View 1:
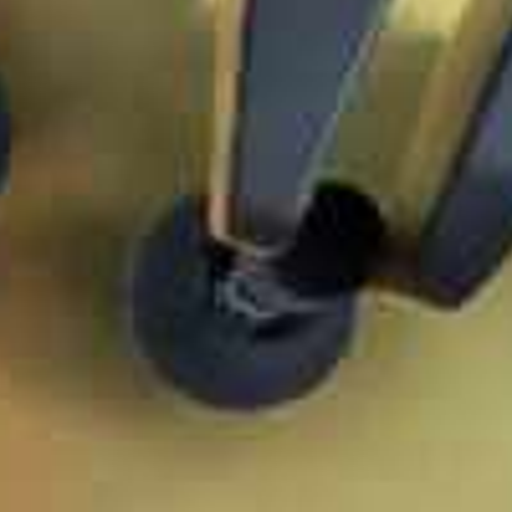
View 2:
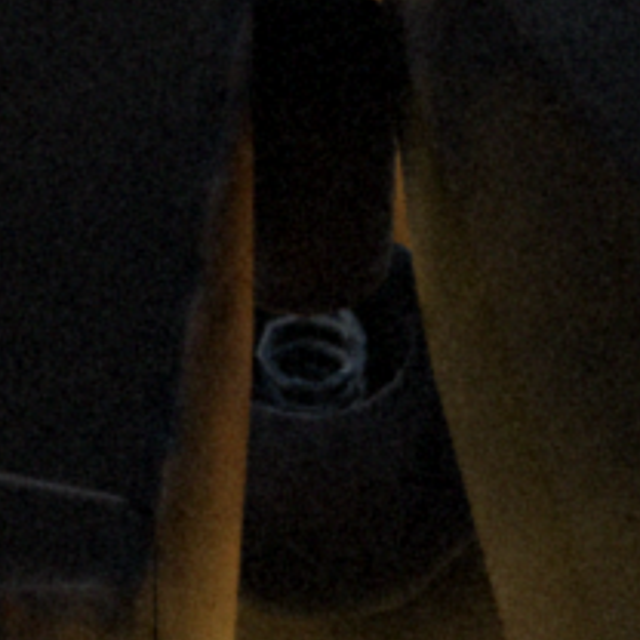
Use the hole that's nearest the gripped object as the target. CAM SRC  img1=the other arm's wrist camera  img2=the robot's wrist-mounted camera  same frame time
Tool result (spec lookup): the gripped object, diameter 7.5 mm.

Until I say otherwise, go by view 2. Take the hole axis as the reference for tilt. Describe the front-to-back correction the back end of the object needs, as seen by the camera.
Leaning toward the camera
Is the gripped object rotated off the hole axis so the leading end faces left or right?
left
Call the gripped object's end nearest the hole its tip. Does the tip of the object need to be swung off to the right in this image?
Yes.
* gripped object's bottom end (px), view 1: [292, 257]
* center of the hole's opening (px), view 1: [266, 277]
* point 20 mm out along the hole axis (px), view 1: [359, 207]
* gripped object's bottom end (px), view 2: [302, 259]
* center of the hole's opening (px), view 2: [310, 323]
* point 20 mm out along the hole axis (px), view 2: [291, 23]
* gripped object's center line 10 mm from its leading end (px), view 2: [306, 77]
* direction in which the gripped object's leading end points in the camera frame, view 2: [0.03, 0.85, 0.52]
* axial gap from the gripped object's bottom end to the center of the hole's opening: 5 mm
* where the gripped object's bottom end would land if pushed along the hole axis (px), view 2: [307, 331]
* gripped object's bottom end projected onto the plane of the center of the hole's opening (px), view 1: [271, 273]
